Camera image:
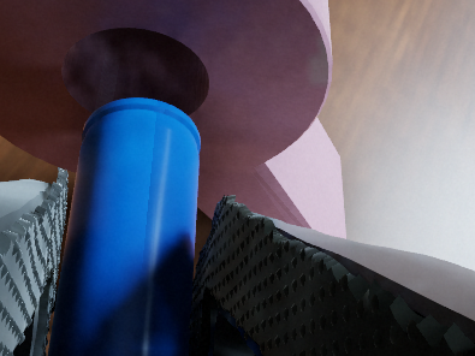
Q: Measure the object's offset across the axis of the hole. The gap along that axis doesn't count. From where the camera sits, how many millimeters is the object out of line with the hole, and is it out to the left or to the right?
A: 1.8 mm, to the right
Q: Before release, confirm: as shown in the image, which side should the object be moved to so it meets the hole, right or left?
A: Left
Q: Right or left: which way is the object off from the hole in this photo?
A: It's off to the right.
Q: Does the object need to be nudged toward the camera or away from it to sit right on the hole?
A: Toward it
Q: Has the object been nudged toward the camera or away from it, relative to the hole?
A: Away from it
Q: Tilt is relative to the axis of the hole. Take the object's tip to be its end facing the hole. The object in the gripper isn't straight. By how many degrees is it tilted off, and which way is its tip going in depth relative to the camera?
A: 5°, tip away from the camera
